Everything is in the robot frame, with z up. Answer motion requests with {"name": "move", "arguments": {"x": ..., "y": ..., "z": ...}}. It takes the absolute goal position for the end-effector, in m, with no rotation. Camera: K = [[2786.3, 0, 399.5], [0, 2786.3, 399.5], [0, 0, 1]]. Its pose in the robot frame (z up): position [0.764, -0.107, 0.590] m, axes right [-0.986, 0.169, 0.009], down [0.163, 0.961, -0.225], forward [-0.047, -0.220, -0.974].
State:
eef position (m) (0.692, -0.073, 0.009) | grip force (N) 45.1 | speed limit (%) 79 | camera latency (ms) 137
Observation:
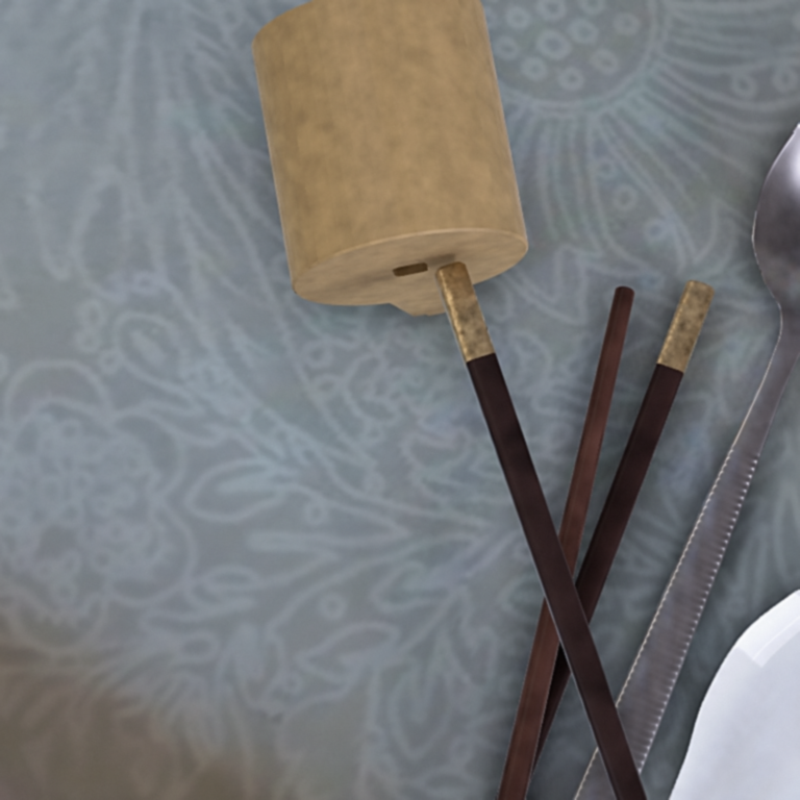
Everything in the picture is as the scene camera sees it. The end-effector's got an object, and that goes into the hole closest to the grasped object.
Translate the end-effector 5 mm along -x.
{"name": "move", "arguments": {"x": 0.687, "y": -0.073, "z": 0.009}}

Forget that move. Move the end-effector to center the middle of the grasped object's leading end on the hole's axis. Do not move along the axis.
{"name": "move", "arguments": {"x": 0.700, "y": -0.073, "z": 0.003}}

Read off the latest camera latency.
137 ms
